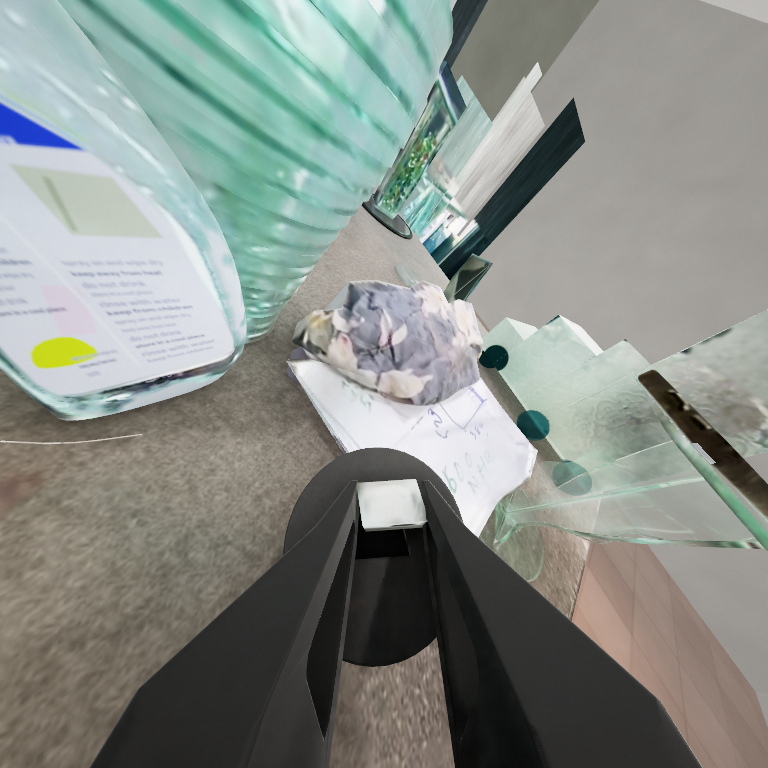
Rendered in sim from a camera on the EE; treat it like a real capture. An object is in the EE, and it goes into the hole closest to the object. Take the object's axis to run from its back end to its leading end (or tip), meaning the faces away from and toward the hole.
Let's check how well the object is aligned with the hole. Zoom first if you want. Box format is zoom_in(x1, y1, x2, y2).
zoom_in(300, 440, 460, 600)
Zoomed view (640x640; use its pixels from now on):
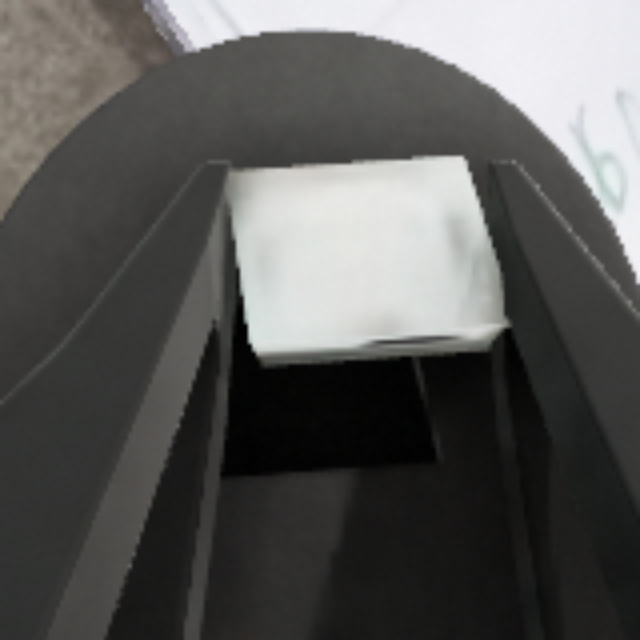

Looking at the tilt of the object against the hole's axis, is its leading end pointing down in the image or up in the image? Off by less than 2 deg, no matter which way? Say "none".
none

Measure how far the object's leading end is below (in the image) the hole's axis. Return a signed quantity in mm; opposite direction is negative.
-9.0

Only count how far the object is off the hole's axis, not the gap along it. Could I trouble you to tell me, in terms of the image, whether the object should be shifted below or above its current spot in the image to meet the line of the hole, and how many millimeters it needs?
Below, 9.0 mm

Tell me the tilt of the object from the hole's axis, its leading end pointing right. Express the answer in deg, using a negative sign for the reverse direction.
-1
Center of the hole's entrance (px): [298, 374]
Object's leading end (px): [363, 279]
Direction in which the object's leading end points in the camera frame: [0.01, 0.60, 0.80]
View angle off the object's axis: 10 deg

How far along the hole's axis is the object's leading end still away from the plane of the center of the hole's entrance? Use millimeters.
Hard to tell when looking along the axis: probably 0 to 6 mm. A look from the side would settle it.
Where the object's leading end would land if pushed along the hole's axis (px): [363, 280]
